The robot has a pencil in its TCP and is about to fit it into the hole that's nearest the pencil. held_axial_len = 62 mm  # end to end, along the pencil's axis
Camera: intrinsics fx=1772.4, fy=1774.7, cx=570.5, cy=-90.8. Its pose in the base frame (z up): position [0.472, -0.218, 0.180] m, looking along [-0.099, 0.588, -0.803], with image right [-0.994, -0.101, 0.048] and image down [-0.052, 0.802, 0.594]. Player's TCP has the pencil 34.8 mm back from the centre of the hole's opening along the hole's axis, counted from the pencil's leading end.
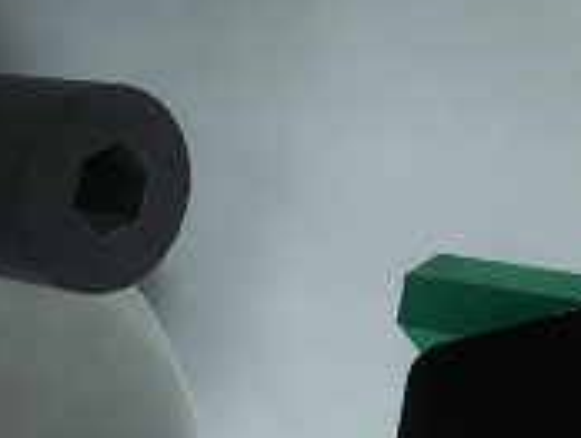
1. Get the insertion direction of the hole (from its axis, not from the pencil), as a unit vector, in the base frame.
[0.74, 0.44, -0.52]
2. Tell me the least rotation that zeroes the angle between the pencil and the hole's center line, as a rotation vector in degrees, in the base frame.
[0, 0, 0]
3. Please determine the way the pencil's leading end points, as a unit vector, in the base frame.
[0.74, 0.44, -0.52]
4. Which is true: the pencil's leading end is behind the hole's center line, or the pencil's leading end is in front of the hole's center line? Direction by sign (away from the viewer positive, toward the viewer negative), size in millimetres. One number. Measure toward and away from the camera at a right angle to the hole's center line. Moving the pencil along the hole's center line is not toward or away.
6.6
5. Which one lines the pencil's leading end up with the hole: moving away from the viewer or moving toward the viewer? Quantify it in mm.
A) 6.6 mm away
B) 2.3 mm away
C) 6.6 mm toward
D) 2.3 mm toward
C
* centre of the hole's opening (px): (111, 189)
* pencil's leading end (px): (425, 302)
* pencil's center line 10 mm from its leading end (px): (518, 318)
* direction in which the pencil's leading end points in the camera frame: [-0.80, 0.01, 0.60]
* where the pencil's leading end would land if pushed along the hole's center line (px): (153, 255)
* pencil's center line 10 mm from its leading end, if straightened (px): (518, 318)
